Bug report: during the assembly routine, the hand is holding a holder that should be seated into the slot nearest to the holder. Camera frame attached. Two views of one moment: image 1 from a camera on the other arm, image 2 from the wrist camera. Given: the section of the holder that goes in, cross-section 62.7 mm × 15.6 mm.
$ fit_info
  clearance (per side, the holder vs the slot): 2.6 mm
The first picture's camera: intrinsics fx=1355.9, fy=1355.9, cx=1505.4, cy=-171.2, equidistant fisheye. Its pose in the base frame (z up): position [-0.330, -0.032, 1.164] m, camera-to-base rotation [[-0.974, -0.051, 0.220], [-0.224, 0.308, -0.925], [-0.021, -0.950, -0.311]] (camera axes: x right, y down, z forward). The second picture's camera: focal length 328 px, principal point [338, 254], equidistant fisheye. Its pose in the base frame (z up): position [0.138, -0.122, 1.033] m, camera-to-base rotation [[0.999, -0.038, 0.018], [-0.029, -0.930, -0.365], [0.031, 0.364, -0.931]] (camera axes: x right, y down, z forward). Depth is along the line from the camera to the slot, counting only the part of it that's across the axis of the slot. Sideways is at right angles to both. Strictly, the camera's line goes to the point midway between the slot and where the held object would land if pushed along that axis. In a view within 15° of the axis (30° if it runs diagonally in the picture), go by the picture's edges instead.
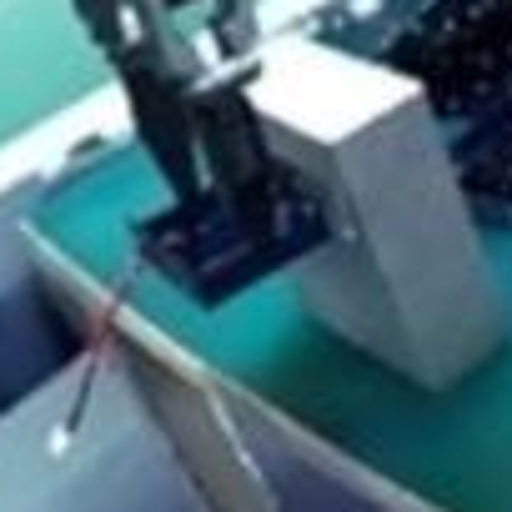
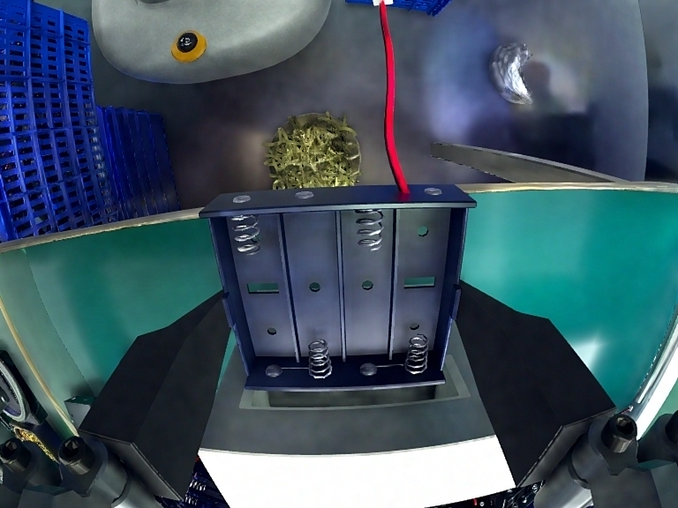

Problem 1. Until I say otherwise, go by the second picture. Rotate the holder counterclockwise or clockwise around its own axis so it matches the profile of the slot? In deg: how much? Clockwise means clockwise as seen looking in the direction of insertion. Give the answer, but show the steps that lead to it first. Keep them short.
Across its leading end, its midline runs from [250, 374] to [439, 368]
Matched to the slot, that would run from [249, 375] to [439, 366]
So it's rolled about 1° clockwise
Answer: 1 degree counterclockwise
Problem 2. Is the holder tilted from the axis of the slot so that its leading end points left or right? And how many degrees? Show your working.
Leading end at [344, 374]
50 mm back along its center line: [338, 228]
If it were straight, that would be at [340, 223]
The difference has a component of 2.0 px left
At about 4.06 px/mm, that's 2.0 / 4.06 = 0.5 mm
Its rear end leans asin(0.5 / 50) = 1° that way, so its leading end points right
Answer: 1 degree right
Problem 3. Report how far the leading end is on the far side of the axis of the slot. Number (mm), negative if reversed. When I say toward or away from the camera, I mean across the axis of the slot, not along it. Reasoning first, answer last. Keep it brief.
The second picture: leading end at [344, 374], slot at [354, 383]
The first picture: leading end at [288, 194], slot at [299, 188]
Let g be the gap along the axis, d the offset away from the second picture's camera, and s the offset to the right in the second picture
s ≈ -3.3 mm
In the second picture it looks 3.0 mm out along the axis: 0.72 g + 0.7 d + 0.01 s = 3.0
In the first picture it looks -0.6 mm across the axis (down is positive): 0.89 d - 0.45 s = -0.6
Solving: g = 6.5 mm, d = -2.3 mm
Answer: -2.3
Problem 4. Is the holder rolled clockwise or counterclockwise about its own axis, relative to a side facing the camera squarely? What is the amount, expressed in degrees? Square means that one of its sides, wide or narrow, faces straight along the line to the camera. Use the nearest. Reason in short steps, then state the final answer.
Across its leading end, its midline runs from [250, 374] to [439, 368]
Square to the camera, that would run from [249, 375] to [439, 367]
So it's rolled about 1° clockwise
Answer: 1 degree clockwise
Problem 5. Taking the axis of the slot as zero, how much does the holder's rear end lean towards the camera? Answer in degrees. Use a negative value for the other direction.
+4
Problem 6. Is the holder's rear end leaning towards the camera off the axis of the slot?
yes
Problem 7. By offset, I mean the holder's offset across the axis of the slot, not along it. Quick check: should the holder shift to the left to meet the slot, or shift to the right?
It should shift to the right.
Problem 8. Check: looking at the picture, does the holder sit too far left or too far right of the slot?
Too far left
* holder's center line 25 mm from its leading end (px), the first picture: [235, 222]
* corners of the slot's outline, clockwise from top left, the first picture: [252, 142], [331, 185], [352, 237], [272, 191]
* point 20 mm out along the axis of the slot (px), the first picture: [259, 214]
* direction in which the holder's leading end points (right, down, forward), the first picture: [0.21, -0.24, 0.95]
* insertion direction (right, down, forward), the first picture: [0.22, -0.31, 0.92]
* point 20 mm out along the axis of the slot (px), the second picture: [354, 337]
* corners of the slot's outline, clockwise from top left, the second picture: [261, 365], [442, 357], [459, 395], [250, 406]
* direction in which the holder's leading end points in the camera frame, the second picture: [0.04, 0.90, 0.43]
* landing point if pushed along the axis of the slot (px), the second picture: [345, 388]
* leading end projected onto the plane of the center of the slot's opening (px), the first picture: [301, 185]
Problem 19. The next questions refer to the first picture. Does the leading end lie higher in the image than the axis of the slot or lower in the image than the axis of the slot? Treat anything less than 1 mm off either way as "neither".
neither
